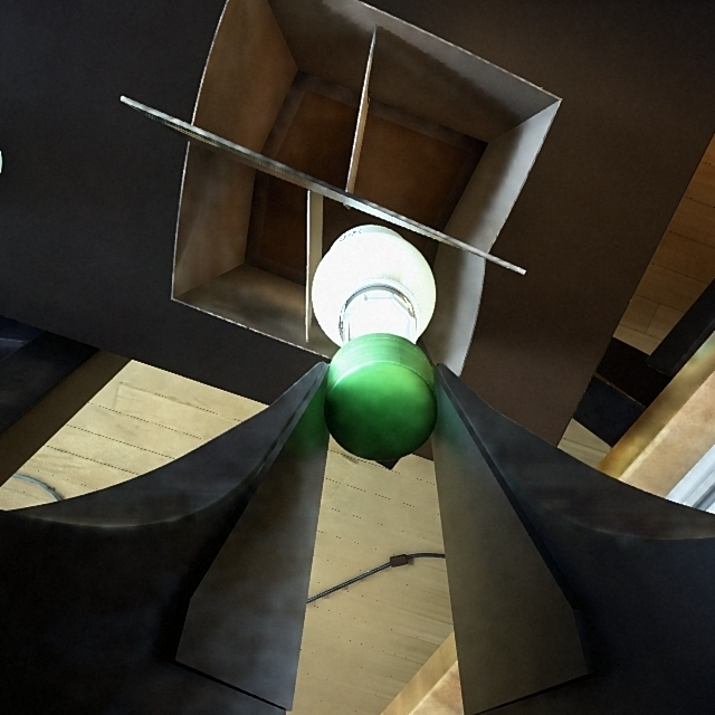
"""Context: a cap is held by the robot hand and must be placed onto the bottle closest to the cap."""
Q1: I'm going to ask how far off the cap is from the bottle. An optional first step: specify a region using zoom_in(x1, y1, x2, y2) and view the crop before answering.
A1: zoom_in(280, 270, 500, 490)
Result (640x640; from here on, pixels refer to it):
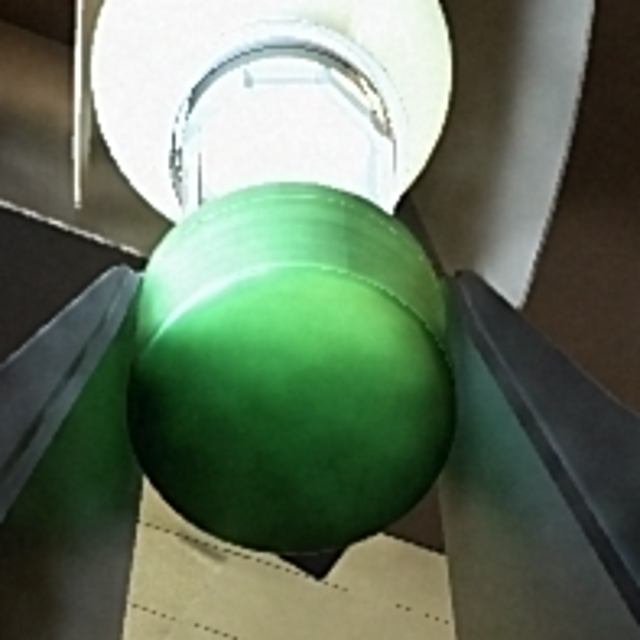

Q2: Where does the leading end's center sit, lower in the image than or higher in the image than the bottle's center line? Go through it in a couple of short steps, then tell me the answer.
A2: Leading end at [289, 322], bottle at [286, 190]
Gap along the axis ≈ 14.9 mm
Pushed straight on, it lands at [284, 273]
Its miss has a component of 83.1 px down in the image
Scale that way ≈ 10.5 px/mm
Offset = 83.1 / 10.5 = 7.9 mm
Answer: Lower

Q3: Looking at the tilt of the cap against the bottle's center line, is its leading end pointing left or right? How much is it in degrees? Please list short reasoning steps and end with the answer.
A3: Leading end at [289, 322]
10 mm back along its center line: [291, 378]
If it were straight, that would be at [293, 362]
The difference has a component of 2.0 px left
At about 12.87 px/mm, that's 2.0 / 12.87 = 0.2 mm
Its rear end leans asin(0.2 / 10) = 1° that way, so its leading end points right
Answer: Right, 1 degree

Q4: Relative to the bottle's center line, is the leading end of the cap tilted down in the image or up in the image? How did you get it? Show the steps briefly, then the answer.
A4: Leading end at [289, 322]
10 mm back along its center line: [291, 378]
If it were straight, that would be at [293, 362]
The difference has a component of 15.8 px down in the image
At about 12.14 px/mm, that's 15.8 / 12.14 = 1.3 mm
Its rear end leans asin(1.3 / 10) = 7° that way, so its leading end points up in the image
Answer: Up
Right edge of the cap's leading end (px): [442, 324]
